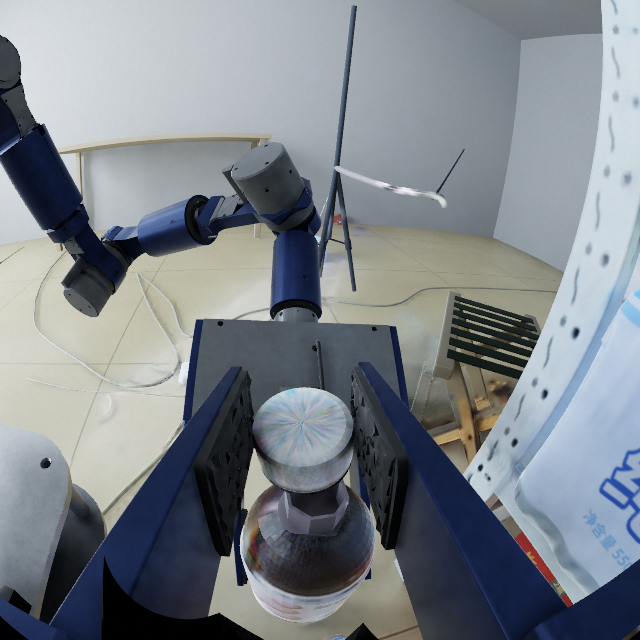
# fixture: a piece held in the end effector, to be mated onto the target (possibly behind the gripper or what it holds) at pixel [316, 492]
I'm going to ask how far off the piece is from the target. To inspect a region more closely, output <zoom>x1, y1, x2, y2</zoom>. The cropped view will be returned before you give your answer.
<zoom>210, 420, 400, 610</zoom>
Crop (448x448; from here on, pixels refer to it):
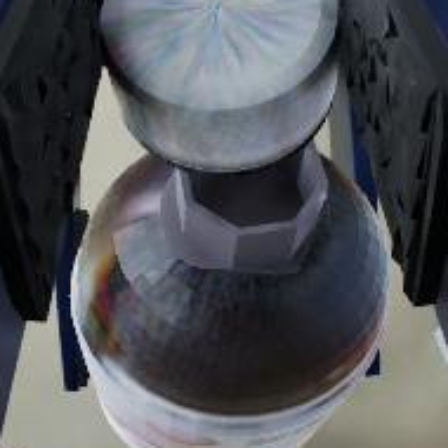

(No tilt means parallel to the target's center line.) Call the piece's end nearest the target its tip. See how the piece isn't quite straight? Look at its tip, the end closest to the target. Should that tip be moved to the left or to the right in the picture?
Left

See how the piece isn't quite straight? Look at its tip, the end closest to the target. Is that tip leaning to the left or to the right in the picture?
Right

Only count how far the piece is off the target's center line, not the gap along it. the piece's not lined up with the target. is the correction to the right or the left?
to the right

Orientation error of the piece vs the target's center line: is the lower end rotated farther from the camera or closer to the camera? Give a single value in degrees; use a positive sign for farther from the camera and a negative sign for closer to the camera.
7

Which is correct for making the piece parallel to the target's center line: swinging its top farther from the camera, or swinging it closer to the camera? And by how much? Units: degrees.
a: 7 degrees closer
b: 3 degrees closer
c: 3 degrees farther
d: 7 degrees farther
d

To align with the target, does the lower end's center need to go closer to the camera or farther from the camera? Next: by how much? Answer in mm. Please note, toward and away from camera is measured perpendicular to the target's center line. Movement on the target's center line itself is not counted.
farther, 1.5 mm

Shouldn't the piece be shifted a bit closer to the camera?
No

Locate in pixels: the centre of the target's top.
(252, 170)

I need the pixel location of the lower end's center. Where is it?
(224, 79)

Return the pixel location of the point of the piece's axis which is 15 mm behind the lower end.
(218, 19)

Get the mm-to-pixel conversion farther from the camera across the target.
4.8

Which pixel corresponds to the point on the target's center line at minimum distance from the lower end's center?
(268, 77)

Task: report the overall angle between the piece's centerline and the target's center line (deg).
9 degrees
